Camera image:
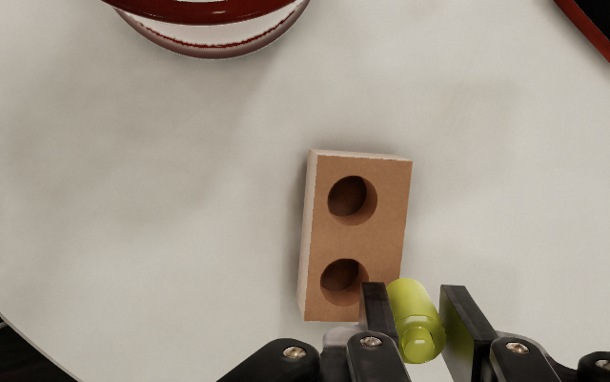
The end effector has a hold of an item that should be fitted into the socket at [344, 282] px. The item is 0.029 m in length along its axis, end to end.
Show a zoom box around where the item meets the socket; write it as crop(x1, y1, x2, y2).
crop(290, 160, 510, 380)
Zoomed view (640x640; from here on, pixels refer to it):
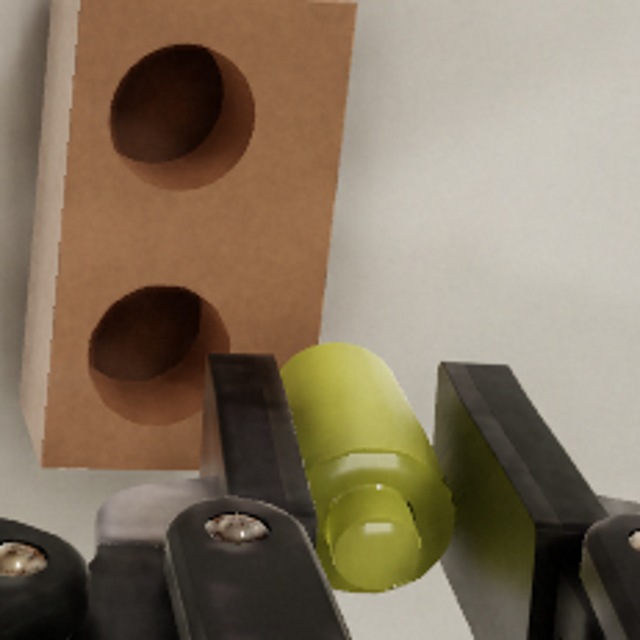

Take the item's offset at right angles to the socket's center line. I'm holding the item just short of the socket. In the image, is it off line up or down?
up

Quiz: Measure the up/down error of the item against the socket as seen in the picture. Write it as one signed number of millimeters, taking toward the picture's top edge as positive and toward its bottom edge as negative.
+4.3 mm
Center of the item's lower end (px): (333, 398)

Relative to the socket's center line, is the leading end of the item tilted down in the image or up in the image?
Up
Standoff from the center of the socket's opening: 27.9 mm
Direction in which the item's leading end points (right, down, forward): [0.03, -0.35, 0.94]

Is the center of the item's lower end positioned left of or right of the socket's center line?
Right

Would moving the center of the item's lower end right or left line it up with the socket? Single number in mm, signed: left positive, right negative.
+15.0
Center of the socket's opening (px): (159, 356)
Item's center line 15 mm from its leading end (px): (354, 472)
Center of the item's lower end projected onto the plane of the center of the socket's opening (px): (266, 321)
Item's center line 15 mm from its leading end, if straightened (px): (378, 450)
